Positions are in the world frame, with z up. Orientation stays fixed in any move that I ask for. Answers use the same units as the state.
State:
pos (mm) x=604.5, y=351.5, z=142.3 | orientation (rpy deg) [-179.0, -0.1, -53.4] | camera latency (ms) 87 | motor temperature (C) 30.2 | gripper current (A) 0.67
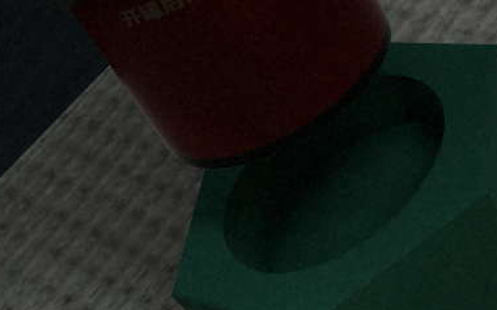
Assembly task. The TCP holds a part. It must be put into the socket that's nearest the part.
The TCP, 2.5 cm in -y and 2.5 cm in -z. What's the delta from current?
x=0.0, y=-25.0, z=-25.0
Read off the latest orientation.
[-179.0, -0.1, -53.4]
